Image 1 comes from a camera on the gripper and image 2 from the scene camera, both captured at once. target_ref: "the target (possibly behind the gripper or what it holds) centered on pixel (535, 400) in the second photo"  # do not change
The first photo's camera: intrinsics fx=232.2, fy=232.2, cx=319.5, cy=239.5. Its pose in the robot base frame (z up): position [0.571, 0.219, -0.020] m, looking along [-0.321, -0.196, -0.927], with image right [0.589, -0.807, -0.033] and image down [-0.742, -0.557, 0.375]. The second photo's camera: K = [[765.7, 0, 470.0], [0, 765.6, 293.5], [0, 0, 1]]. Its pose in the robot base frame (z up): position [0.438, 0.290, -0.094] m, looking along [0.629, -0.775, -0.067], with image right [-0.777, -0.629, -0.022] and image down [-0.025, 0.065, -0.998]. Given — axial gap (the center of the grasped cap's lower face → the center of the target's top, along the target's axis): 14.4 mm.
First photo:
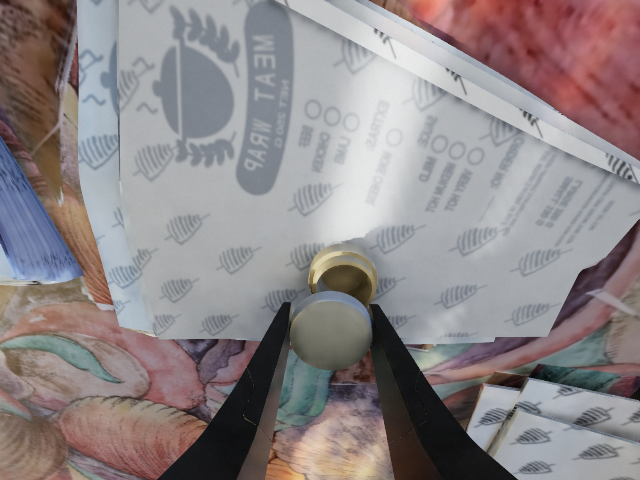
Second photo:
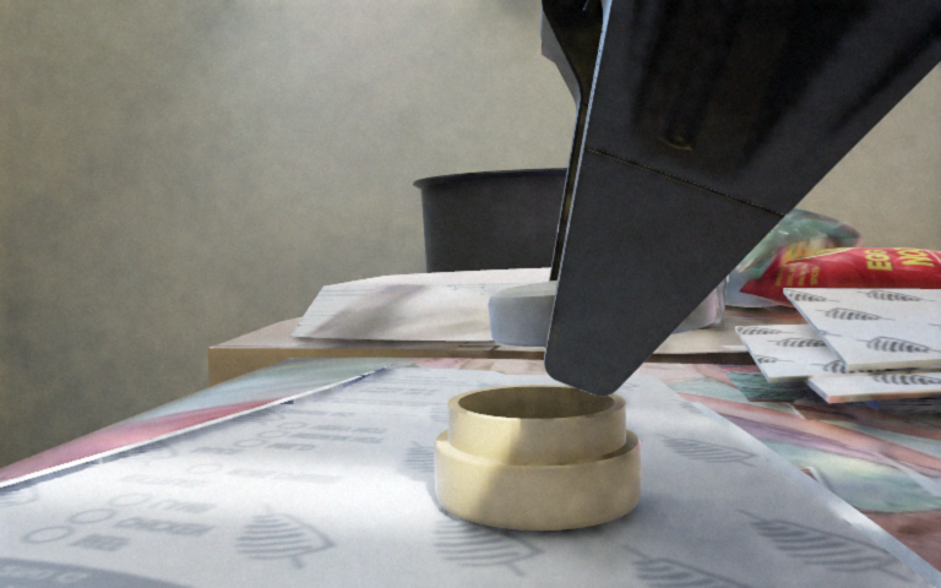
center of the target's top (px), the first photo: (343,289)
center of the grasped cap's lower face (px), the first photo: (330,326)
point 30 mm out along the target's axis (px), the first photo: (348,331)
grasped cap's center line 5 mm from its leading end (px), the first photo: (330,332)
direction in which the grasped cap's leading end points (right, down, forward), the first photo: [0.03, -0.29, 0.96]
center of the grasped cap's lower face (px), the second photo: (601,328)
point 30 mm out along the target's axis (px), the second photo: (533,242)
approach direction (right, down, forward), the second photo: [0.02, 1.00, 0.07]
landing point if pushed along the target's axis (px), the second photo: (602,408)
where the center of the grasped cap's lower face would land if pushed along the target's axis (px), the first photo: (330,307)
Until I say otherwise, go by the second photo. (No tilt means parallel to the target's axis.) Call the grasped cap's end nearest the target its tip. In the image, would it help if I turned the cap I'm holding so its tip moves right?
No
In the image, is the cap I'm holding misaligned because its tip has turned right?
Yes
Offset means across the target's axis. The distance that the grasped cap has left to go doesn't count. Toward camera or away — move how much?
6.2 mm away from the camera.
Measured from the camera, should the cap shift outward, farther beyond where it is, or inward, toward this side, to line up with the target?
Outward
